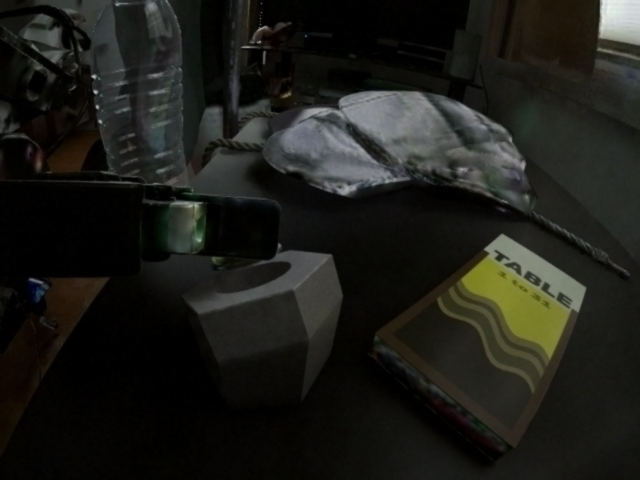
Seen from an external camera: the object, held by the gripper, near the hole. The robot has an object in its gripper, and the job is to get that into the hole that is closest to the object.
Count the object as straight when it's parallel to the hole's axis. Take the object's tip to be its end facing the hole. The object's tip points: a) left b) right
a
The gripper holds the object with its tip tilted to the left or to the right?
The tip is tilted to the left.
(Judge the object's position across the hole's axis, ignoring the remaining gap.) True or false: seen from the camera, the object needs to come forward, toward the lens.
True
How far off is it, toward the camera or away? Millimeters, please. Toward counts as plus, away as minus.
-2.9 mm
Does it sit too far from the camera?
Yes.
